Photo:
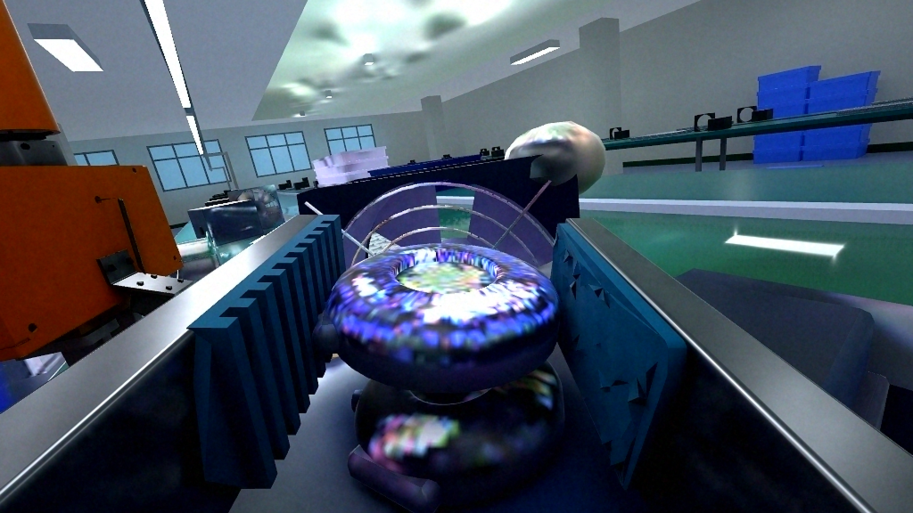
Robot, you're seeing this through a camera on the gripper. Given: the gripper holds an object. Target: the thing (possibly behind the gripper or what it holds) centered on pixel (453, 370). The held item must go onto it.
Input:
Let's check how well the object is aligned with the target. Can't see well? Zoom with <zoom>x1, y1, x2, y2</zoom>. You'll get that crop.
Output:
<zoom>290, 193, 610, 513</zoom>
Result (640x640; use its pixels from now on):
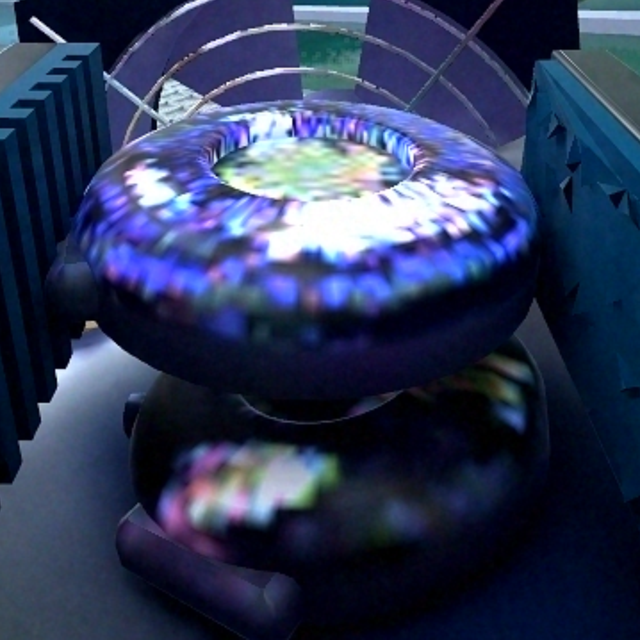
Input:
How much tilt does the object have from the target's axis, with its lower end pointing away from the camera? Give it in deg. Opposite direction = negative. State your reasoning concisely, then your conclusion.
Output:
Lower end at [310, 258]
10 mm back along its center line: [311, 170]
If it were straight, that would be at [294, 168]
The difference has a component of 3.2 px towards the camera
At about 3.26 px/mm, that's 3.2 / 3.26 = 1.0 mm
Its rear end leans asin(1.0 / 10) = 6° that way, so its lower end points away from the camera
So: 6
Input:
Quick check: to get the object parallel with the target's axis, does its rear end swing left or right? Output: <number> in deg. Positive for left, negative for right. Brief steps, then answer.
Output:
Lower end at [310, 258]
10 mm back along its center line: [311, 170]
If it were straight, that would be at [294, 168]
The difference has a component of 16.9 px right
At about 10.1 px/mm, that's 16.9 / 10.1 = 1.7 mm
Its rear end leans asin(1.7 / 10) = 10° that way, so its lower end points left
So: 10
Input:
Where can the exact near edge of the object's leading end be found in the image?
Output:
[333, 416]
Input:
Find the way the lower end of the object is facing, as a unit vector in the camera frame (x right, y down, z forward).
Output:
[-0.03, 0.94, 0.35]
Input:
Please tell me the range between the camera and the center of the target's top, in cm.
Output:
8.2 cm
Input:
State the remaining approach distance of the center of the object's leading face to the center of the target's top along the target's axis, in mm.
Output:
11.8 mm
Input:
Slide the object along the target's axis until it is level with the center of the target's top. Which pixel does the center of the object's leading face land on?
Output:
[328, 357]
